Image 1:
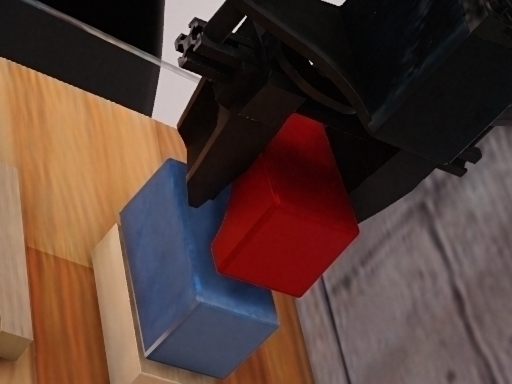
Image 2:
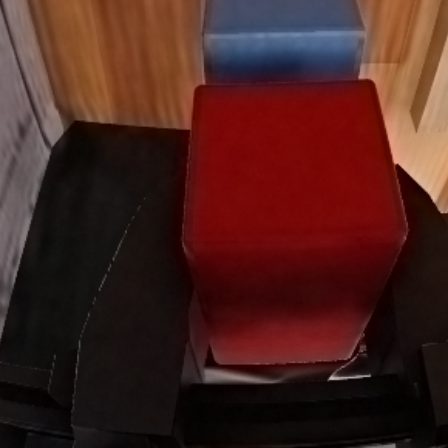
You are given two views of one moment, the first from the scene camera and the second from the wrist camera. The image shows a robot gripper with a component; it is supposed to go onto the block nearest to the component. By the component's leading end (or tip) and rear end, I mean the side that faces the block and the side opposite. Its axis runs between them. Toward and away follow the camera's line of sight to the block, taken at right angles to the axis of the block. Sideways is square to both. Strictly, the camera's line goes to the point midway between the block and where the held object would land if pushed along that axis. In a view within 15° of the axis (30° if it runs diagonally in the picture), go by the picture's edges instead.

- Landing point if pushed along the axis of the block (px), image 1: (221, 229)

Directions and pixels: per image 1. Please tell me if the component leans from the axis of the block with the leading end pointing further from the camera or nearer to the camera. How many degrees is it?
0 deg
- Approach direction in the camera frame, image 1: [-0.57, 0.65, 0.51]
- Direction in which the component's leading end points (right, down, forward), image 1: [-0.57, 0.66, 0.50]
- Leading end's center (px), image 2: (281, 182)
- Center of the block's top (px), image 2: (278, 140)
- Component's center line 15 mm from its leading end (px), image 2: (285, 247)
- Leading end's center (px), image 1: (237, 211)
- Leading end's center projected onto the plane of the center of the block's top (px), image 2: (279, 151)
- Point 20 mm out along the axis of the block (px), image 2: (283, 222)

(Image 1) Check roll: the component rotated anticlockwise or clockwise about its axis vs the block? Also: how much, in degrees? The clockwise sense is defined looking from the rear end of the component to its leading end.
1 deg anticlockwise

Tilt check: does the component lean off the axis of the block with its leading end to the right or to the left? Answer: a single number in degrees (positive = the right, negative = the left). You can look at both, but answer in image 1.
1
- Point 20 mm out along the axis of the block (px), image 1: (263, 194)
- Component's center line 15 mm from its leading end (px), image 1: (266, 177)

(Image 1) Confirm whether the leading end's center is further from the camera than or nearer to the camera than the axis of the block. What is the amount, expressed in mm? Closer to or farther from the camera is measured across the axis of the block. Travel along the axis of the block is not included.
3 mm further

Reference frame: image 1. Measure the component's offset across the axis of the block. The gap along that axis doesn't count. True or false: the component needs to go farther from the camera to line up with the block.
False
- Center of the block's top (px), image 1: (224, 238)

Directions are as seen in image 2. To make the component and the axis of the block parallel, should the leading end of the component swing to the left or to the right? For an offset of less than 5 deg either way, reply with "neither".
neither

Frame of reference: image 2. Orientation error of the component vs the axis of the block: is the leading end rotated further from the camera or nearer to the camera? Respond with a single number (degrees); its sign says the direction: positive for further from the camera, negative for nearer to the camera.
-1

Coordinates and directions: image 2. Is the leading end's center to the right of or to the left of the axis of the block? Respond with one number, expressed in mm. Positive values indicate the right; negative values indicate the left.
0
